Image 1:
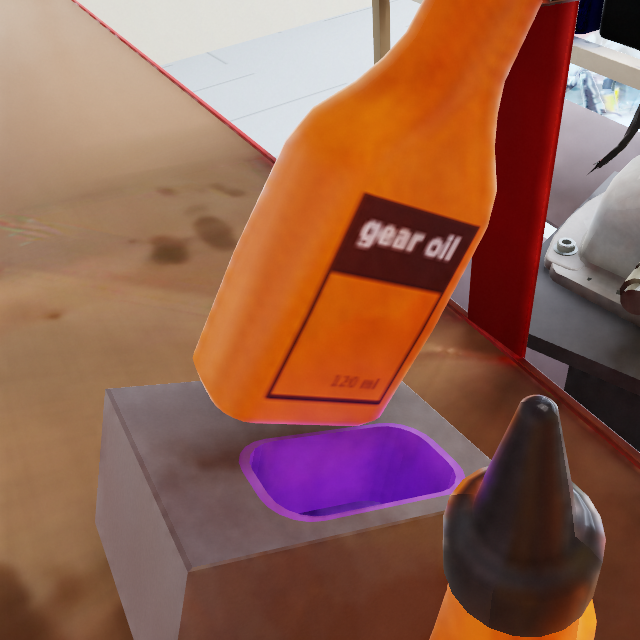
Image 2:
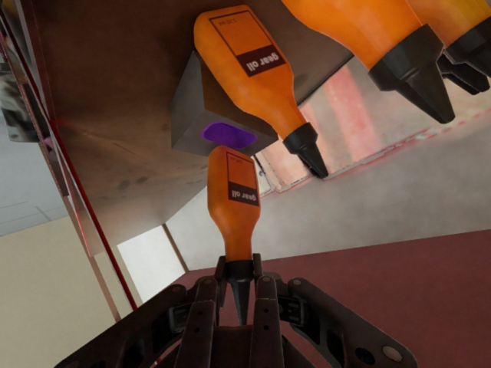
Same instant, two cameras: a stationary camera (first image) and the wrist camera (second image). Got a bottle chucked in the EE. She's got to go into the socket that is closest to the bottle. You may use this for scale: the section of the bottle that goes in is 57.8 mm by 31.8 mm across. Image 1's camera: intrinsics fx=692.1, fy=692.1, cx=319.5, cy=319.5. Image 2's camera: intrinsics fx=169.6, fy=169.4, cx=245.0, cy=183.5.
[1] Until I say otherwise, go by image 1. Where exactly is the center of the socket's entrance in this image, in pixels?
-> (355, 466)
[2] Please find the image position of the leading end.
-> (286, 394)
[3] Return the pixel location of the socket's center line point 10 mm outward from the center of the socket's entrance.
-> (363, 435)
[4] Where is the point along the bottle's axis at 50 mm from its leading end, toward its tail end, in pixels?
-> (363, 240)
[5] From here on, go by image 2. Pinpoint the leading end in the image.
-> (232, 157)
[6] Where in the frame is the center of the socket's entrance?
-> (230, 137)
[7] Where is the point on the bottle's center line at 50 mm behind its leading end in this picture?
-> (234, 194)
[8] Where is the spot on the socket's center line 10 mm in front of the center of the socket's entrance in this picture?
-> (231, 145)
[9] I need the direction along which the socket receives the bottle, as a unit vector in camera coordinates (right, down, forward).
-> [-0.14, -0.95, 0.28]
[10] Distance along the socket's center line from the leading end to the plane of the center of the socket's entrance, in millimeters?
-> 13.2 mm
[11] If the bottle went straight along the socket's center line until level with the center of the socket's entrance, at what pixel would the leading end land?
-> (230, 148)
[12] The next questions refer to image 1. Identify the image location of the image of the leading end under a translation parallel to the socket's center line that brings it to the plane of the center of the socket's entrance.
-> (278, 433)
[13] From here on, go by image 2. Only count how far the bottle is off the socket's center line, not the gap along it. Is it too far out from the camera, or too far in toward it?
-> Too far out from the camera, 24.4 mm.
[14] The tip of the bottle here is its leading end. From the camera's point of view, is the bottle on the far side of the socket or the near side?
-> The far side
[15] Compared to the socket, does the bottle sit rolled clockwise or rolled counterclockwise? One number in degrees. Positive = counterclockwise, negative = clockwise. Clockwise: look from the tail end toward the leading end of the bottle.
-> 2
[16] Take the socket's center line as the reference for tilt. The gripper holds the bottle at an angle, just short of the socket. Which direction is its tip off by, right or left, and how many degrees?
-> Right, 3 degrees
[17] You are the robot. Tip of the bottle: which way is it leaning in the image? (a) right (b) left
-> a
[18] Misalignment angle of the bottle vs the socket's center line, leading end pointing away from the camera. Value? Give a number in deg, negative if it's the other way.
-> 13
